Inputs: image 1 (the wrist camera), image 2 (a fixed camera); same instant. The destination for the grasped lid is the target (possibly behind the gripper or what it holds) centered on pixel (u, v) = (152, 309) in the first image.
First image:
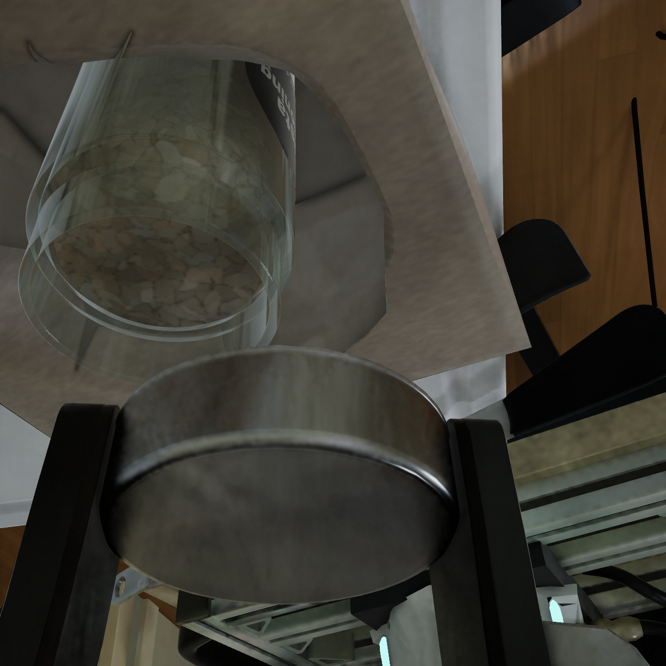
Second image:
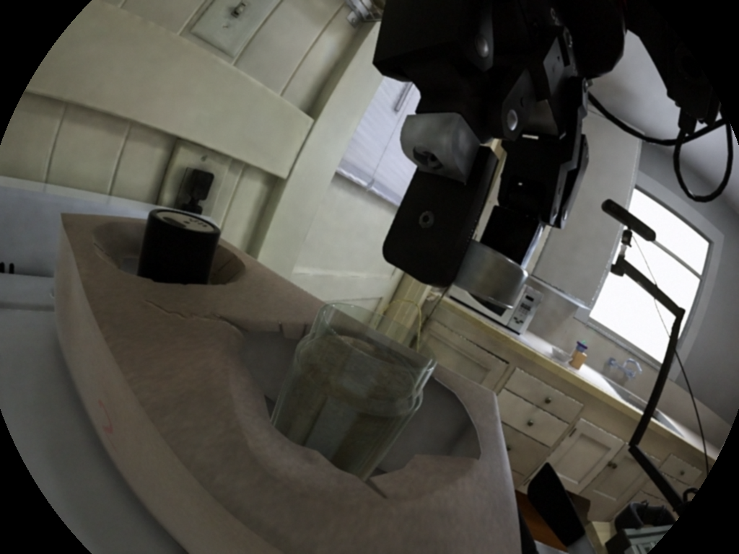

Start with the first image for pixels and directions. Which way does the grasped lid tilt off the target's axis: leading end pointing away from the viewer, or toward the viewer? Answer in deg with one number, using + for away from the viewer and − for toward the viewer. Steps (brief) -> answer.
Leading end at [283, 450]
10 mm back along its center line: [281, 517]
If it were straight, that would be at [282, 517]
The difference has a component of 0.6 px away from the viewer
At about 3.93 px/mm, that's 0.6 / 3.93 = 0.2 mm
Its back end leans asin(0.2 / 10) = 1° that way, so its leading end points toward the viewer
=> -1
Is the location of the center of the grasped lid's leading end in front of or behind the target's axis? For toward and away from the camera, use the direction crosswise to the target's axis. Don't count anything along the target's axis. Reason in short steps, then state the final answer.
The first image: leading end at [283, 450], target at [152, 309]
The second image: leading end at [453, 279], target at [380, 332]
Let g be the gap along the axis, d the offset away from the first image's camera, and s the offset to the right in the first image
s ≈ 20.3 mm
In the first image it looks 15.7 mm out along the axis: 0.73 g + 0.68 d - 0.08 s = 15.7
In the second image it looks 26.4 mm out along the axis: 0.94 g - 0.23 d + 0.24 s = 26.4
Solving: g = 23.1 mm, d = 0.7 mm
=> behind
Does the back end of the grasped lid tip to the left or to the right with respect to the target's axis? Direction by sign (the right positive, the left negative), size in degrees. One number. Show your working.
Leading end at [283, 450]
10 mm back along its center line: [281, 517]
If it were straight, that would be at [282, 517]
The difference has a component of 0.9 px to the left
At about 7.88 px/mm, that's 0.9 / 7.88 = 0.1 mm
Its back end leans asin(0.1 / 10) = 1° that way, so its leading end points to the right
=> -1
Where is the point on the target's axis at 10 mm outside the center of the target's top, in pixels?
[143, 359]
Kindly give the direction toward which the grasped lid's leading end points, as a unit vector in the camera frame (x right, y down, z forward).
[-0.02, -0.75, 0.66]
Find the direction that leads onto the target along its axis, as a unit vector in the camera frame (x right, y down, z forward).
[-0.03, -0.74, 0.67]
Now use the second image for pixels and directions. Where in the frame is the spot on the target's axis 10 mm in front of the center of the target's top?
[394, 303]
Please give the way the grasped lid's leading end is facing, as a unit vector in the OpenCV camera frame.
[-0.40, 0.90, 0.19]
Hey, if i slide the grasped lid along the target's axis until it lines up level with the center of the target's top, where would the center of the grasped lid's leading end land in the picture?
[423, 338]
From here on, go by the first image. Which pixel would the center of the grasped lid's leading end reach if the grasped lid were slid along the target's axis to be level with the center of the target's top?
[285, 325]
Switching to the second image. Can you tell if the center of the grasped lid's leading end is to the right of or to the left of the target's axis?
right
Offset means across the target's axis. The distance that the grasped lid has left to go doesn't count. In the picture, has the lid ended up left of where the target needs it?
No
